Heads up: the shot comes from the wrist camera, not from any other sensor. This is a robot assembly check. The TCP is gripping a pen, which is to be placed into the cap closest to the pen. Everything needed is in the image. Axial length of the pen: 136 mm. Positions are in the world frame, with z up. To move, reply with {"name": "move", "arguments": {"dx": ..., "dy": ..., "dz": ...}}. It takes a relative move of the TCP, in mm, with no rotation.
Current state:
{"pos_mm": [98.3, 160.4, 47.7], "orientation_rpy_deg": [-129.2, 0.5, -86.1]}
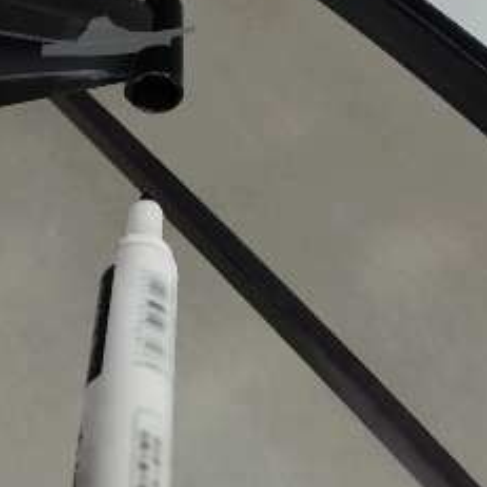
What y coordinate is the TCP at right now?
160.4
